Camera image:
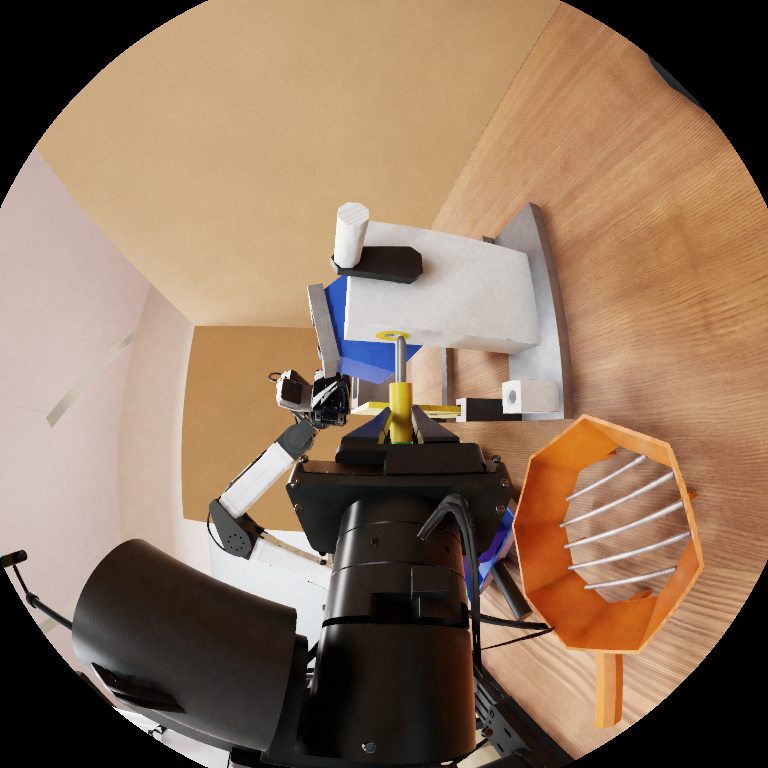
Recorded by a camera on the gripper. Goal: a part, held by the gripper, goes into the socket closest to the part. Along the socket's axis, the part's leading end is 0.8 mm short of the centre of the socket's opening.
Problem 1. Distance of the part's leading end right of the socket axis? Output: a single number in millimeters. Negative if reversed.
6.1

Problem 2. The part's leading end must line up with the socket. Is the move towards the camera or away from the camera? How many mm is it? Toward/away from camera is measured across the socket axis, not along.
Unclear from this view: probably between 7.0 mm towards and 4.0 mm away. A closer look or another angle would help.
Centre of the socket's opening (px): (392, 336)
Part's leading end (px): (400, 336)
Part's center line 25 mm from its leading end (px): (400, 368)
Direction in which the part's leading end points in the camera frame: [0.01, -0.99, 0.15]
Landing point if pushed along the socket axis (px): (400, 335)
